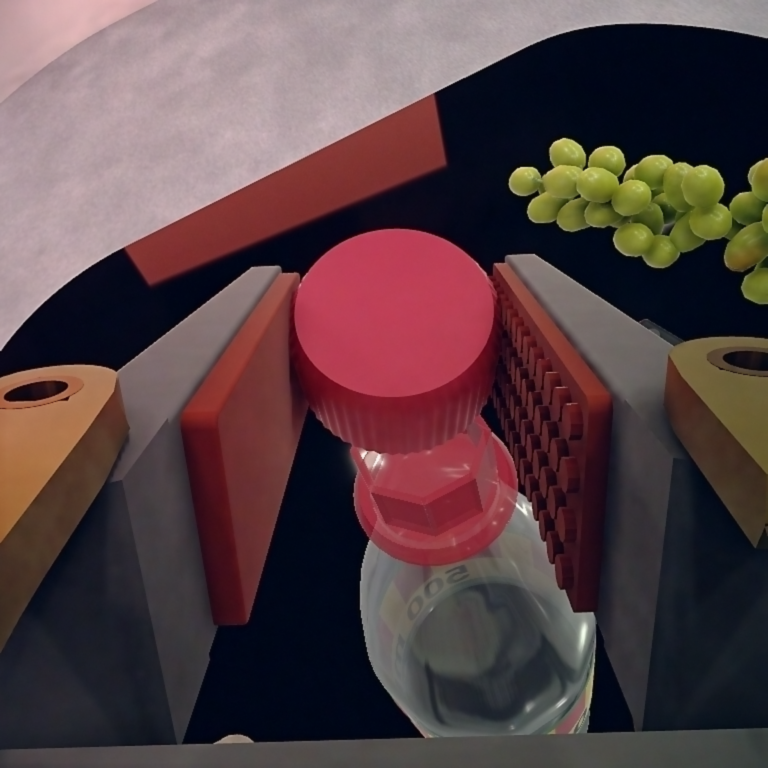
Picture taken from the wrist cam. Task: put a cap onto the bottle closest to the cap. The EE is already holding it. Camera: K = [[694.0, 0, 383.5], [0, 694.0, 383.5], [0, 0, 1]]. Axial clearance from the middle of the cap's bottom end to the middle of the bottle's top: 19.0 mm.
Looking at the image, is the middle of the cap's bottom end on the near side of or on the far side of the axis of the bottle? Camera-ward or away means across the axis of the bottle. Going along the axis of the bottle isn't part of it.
Far side

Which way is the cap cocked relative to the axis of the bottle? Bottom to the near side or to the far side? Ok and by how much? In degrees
Far side, 12°

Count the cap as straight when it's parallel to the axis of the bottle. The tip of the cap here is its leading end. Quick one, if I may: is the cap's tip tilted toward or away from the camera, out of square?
Away

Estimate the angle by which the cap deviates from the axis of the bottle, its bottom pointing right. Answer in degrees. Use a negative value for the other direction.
-7
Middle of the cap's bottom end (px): (397, 363)
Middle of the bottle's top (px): (419, 440)
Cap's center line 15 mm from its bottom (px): (393, 311)
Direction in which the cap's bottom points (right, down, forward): [0.05, 0.45, 0.89]
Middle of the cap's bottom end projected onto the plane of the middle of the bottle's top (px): (418, 429)
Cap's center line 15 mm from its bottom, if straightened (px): (375, 297)
